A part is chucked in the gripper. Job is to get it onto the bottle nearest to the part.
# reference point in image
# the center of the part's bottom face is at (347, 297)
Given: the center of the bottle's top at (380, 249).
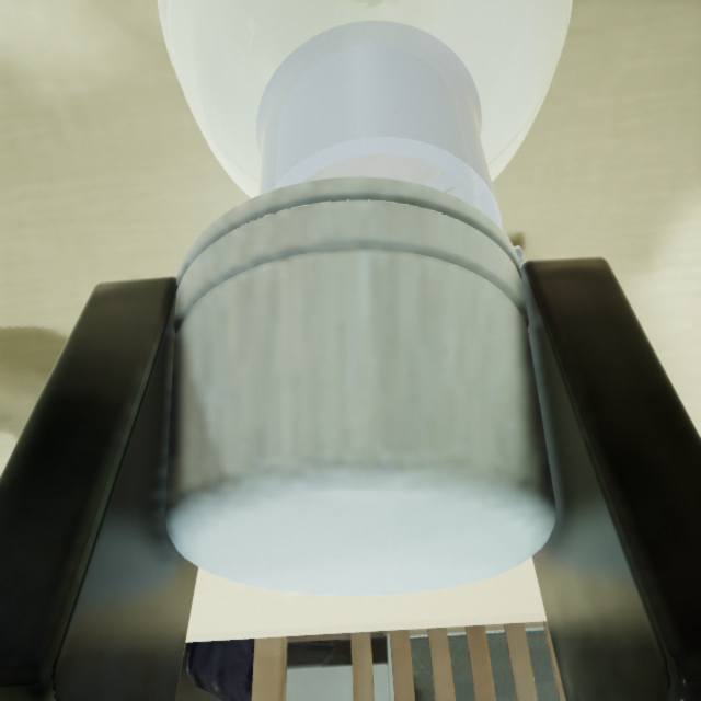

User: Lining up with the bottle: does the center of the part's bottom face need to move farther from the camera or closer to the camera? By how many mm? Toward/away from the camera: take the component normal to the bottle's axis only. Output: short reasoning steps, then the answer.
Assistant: Leading end at (347, 297), bottle at (380, 249)
Gap along the axis ≈ 7.5 mm
Pushed straight on, it lands at (347, 248)
Its miss has a component of 3.1 px closer to the camera
Scale that way ≈ 7.96 px/mm
Offset = 3.1 / 7.96 = 0.4 mm
So: 0.4 mm farther
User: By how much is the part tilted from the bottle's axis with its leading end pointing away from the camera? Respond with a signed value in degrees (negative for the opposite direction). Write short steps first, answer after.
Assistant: Leading end at (347, 297)
20 mm back along its center line: (352, 503)
If it were straight, that would be at (350, 477)
The difference has a component of 31.5 px farther from the camera
At about 7.36 px/mm, that's 31.5 / 7.36 = 4.3 mm
Its rear end leans asin(4.3 / 20) = 12° that way, so its leading end points closer to the camera
So: -12
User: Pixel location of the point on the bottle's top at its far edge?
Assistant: (382, 338)
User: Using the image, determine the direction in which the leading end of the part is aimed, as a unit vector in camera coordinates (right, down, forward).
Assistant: [-0.02, -0.85, 0.53]
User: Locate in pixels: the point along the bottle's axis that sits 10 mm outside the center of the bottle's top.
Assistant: (384, 317)
